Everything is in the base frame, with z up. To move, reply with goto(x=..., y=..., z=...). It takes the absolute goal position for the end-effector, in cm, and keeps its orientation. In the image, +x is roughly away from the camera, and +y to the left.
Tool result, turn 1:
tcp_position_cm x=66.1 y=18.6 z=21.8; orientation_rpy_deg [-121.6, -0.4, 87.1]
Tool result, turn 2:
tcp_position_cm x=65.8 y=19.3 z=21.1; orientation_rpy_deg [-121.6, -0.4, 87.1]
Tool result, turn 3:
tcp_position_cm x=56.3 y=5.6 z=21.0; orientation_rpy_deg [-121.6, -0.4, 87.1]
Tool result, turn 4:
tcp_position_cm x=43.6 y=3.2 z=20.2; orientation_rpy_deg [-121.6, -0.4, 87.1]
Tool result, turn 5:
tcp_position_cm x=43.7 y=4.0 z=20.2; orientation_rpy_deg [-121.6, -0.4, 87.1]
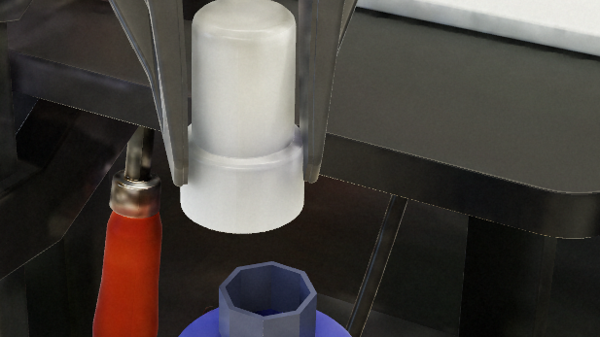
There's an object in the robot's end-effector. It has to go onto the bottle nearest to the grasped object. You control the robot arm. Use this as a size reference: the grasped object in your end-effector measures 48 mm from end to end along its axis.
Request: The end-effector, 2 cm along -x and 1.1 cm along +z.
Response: goto(x=41.7, y=4.0, z=21.3)
